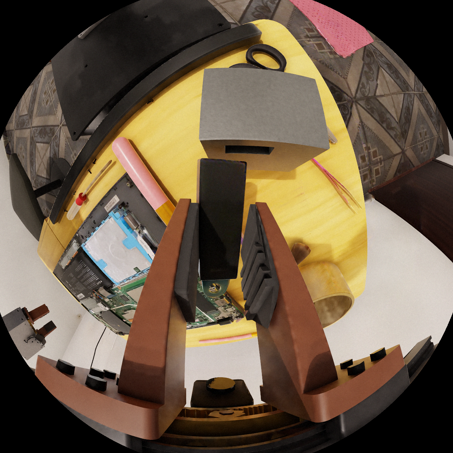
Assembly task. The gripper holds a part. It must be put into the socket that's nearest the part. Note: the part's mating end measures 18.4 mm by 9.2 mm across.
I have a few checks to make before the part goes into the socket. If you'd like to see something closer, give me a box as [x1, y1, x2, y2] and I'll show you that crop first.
[120, 140, 340, 360]
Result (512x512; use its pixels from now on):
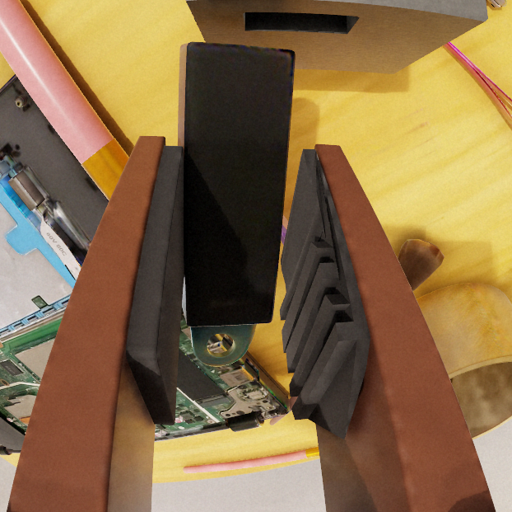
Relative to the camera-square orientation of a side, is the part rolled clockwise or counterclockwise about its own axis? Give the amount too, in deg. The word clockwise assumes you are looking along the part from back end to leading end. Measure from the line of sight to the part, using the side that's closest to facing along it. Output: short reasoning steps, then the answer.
Across its leading end, its midline runs from (183, 42) to (286, 49)
Square to the camera, that would run from (183, 42) to (290, 49)
So it's rolled about 15° clockwise
So: clockwise, 15 degrees
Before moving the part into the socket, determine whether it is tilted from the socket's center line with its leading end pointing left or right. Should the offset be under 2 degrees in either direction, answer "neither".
right
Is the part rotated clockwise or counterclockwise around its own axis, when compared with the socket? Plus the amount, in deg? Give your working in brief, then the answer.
Across its leading end, its midline runs from (183, 42) to (286, 49)
Matched to the socket, that would run from (184, 42) to (290, 48)
So it's rolled about 19° clockwise
So: clockwise, 19 degrees
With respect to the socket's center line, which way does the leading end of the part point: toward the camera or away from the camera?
toward
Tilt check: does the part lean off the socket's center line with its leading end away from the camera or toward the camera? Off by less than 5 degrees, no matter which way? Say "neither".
toward
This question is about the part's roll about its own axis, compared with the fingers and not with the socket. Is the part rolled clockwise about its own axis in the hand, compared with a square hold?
yes
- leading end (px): (236, 44)
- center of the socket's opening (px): (299, 23)
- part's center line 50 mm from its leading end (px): (223, 299)
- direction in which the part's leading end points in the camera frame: [0.07, -0.93, -0.35]
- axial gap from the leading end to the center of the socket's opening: 4.3 mm
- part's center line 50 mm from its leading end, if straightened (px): (236, 331)
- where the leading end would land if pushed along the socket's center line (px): (237, 21)
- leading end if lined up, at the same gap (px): (299, 46)
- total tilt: 14 degrees
